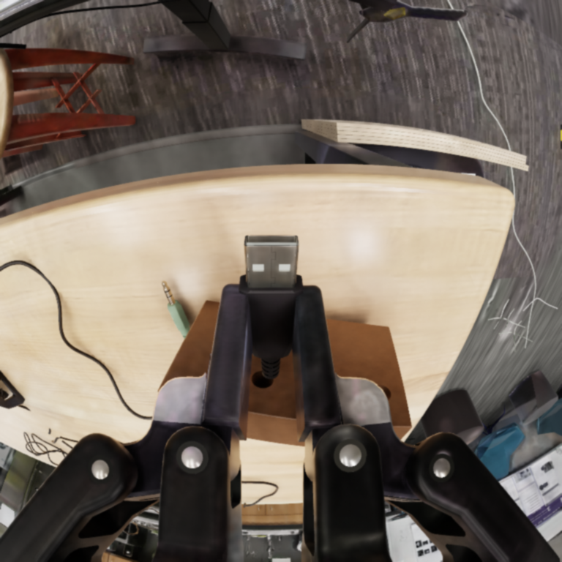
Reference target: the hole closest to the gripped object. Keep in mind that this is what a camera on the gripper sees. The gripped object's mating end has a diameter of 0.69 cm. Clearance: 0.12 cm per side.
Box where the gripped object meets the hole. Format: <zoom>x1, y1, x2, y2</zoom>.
<zoom>180, 290, 330, 440</zoom>
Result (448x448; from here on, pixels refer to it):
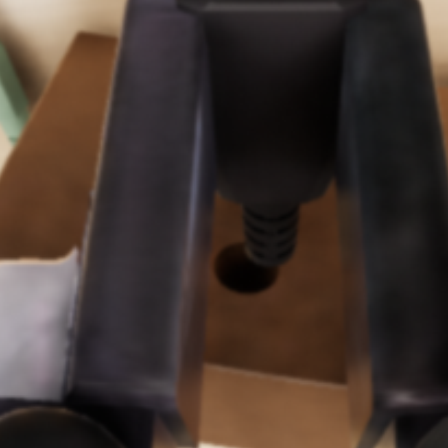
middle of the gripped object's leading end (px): (270, 246)
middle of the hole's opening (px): (246, 267)
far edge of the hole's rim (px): (249, 242)
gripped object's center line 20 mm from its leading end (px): (270, 152)
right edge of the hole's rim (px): (279, 270)
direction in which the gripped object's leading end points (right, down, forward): [-0.03, 0.75, 0.66]
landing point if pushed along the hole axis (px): (263, 303)

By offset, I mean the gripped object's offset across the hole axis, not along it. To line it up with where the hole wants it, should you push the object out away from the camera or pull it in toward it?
Push out

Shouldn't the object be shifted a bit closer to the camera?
No

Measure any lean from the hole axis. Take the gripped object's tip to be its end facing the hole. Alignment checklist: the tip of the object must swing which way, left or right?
left

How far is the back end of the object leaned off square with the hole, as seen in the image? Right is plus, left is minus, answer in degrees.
-3°

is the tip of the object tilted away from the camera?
yes

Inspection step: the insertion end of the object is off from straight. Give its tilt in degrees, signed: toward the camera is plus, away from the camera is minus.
-9°

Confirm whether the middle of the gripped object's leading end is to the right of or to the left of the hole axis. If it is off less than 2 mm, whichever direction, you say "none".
right

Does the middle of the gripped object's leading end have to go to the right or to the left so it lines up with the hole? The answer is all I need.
left
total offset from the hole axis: 6.5 mm
